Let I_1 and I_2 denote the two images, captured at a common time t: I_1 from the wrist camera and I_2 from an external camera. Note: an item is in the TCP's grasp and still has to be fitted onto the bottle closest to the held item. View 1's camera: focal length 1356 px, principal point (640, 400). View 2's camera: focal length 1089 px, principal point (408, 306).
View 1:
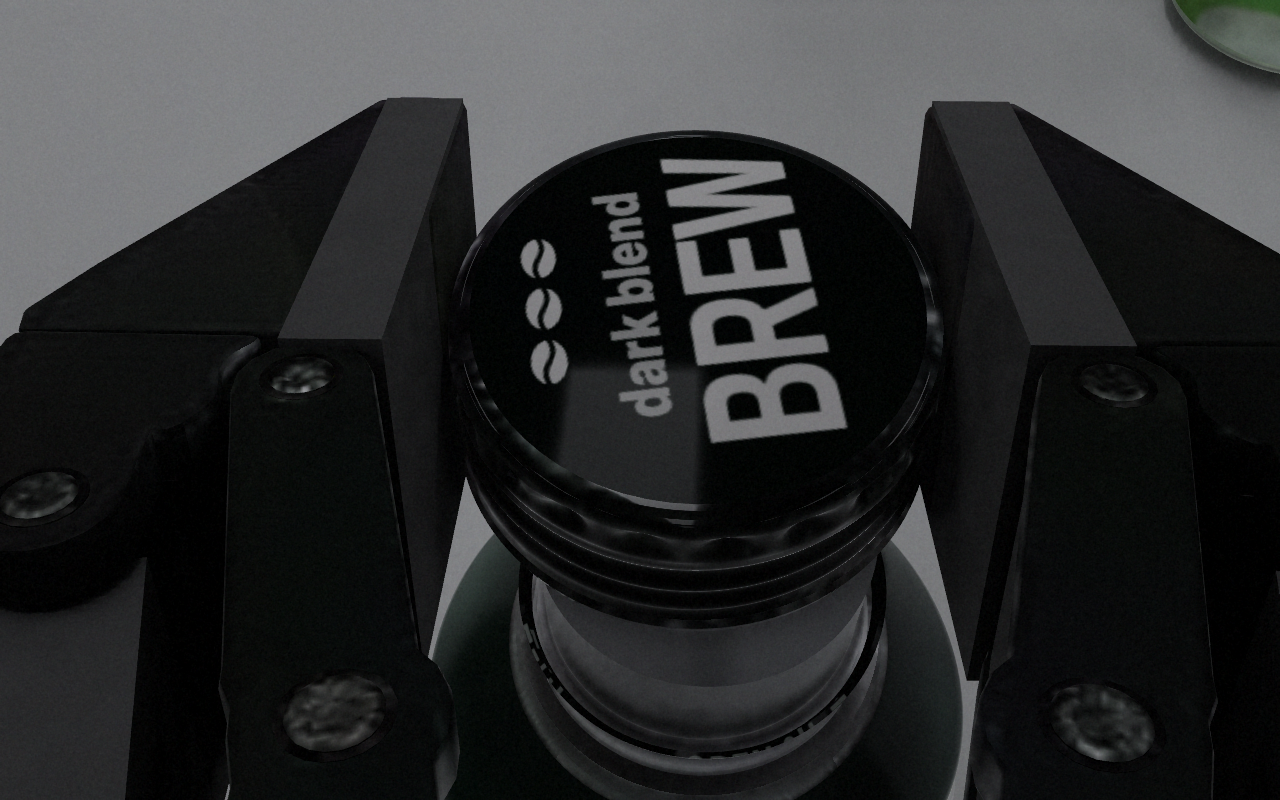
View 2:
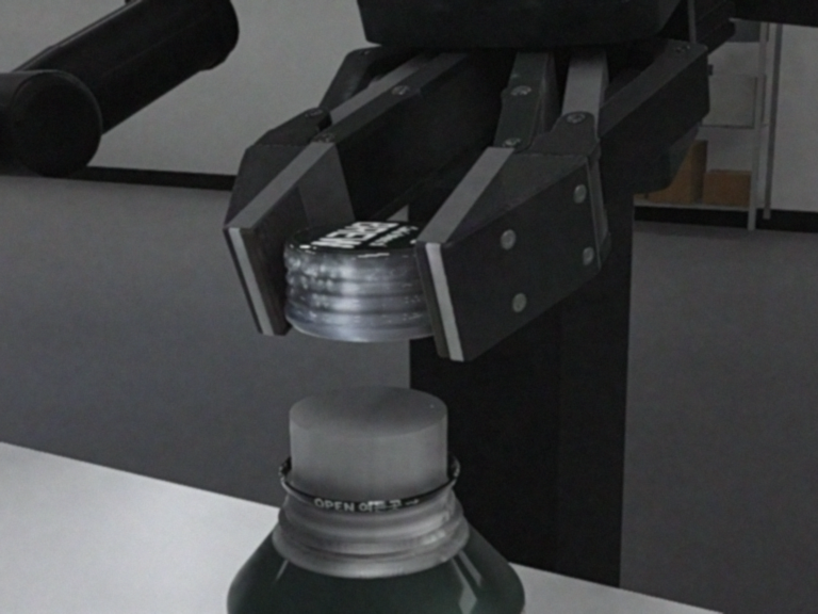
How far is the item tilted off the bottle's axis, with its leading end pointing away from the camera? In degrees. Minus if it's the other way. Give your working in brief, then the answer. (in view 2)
Leading end at (377, 318)
10 mm back along its center line: (376, 271)
If it were straight, that would be at (376, 271)
The difference has a component of 0.1 px nearer to the camera
At about 1.0 px/mm, that's 0.1 / 1.0 = 0.1 mm
Its rear end leans asin(0.1 / 10) = 1° that way, so its leading end points further from the camera
So: 1
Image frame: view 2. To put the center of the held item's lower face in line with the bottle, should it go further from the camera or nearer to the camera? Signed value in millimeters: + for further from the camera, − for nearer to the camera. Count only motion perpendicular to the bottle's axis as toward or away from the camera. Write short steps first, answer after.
View 2: leading end at (377, 318), bottle at (368, 410)
View 1: leading end at (691, 429), bottle at (705, 522)
Let g be the gap along the axis, d the offset away from view 2's camera, and s the offset to the right in view 2
s ≈ 2.3 mm
In view 2 it looks 19.1 mm out along the axis: 0.94 g + 0.33 d = 19.1
In view 1 it looks 7.8 mm out along the axis: 0.46 g - 0.74 d - 0.49 s = 7.8
Solving: g = 20.2 mm, d = 0.5 mm
So: -0.5
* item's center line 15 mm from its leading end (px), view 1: (695, 324)
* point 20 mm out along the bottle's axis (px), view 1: (712, 414)
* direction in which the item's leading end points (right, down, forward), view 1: [0.02, 0.55, 0.84]
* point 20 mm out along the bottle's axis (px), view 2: (366, 319)
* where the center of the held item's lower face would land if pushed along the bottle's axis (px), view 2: (378, 409)
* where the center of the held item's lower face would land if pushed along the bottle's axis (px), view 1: (688, 536)
